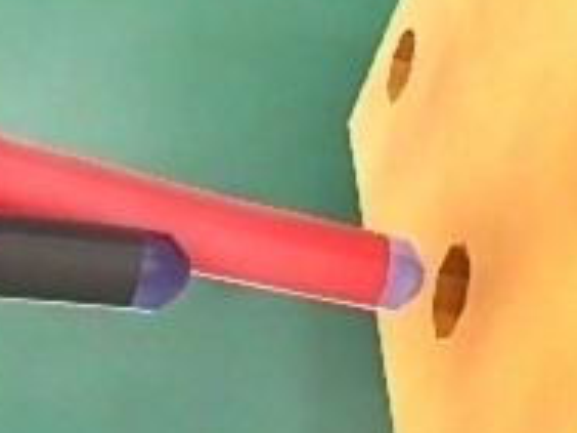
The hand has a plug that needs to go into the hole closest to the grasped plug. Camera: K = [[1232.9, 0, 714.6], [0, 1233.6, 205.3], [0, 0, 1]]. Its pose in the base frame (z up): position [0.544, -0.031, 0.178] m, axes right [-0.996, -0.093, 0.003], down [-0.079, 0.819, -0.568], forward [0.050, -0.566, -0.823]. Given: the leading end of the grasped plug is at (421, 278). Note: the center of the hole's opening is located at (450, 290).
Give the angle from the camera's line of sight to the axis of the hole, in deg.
70

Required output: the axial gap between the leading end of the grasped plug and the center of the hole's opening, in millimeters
4.0

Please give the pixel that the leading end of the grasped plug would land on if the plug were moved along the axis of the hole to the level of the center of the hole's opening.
(475, 289)

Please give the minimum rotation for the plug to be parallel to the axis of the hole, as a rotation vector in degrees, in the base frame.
[1, -1, -1]

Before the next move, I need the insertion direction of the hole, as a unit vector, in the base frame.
[-0.82, -0.19, -0.54]

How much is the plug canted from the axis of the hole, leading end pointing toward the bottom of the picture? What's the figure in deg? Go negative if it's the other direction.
-1

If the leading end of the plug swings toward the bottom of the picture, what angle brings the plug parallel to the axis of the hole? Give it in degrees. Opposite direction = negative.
1

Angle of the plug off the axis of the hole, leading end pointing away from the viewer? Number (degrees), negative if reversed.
0

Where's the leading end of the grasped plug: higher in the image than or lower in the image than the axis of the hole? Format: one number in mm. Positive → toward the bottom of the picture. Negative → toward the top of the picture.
-0.4

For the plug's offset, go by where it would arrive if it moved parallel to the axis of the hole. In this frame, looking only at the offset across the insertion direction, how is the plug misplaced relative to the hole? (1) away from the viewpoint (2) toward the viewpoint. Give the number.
2

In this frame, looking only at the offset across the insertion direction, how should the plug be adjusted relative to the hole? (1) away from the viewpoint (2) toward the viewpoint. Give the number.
1
